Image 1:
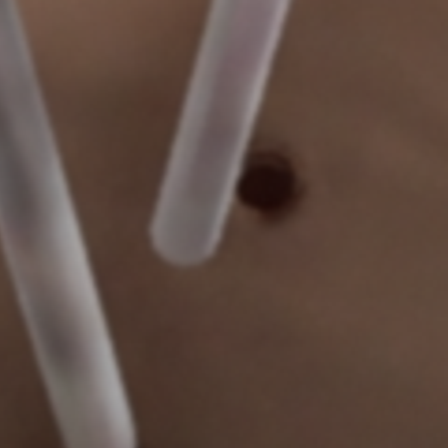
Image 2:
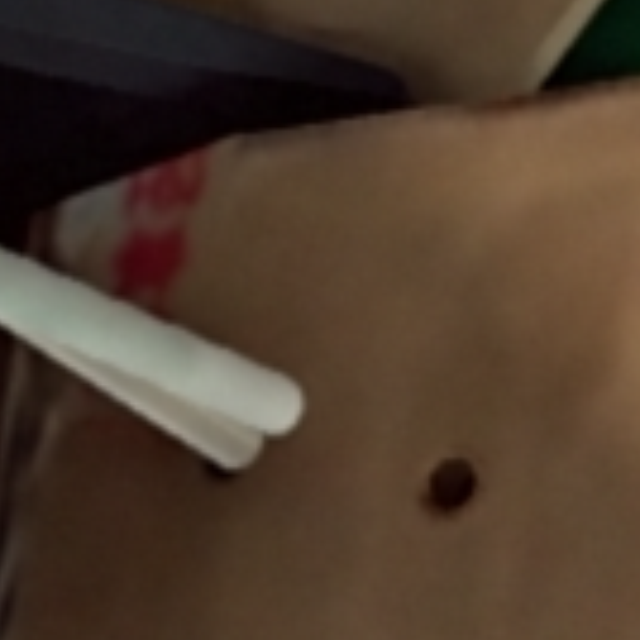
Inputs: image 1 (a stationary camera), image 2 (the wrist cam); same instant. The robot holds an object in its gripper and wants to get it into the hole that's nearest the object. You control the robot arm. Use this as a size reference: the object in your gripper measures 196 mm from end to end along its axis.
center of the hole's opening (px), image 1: (264, 181)
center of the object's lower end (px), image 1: (183, 236)
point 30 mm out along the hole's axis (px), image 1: (264, 66)
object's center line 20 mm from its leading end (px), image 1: (206, 156)
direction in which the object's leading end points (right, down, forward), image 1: [-0.03, 0.28, 0.96]
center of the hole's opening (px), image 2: (452, 483)
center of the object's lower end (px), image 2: (282, 407)
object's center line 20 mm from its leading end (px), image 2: (129, 339)
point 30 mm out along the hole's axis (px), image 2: (214, 355)
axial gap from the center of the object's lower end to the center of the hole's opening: 11.2 mm
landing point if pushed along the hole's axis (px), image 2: (366, 452)
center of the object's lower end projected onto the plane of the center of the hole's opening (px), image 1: (185, 276)
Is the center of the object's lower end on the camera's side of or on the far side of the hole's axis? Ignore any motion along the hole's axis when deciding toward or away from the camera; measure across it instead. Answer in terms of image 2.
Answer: far side
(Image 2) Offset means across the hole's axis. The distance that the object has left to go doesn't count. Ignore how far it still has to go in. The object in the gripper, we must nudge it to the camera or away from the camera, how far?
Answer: To the camera, 9.0 mm.
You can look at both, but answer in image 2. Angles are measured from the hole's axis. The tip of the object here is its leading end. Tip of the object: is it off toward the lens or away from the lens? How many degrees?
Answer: Away from the lens, 4°
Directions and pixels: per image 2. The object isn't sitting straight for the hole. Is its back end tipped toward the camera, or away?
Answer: Toward
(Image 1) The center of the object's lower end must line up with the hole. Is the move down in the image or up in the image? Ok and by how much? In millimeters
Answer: 6.9 mm up
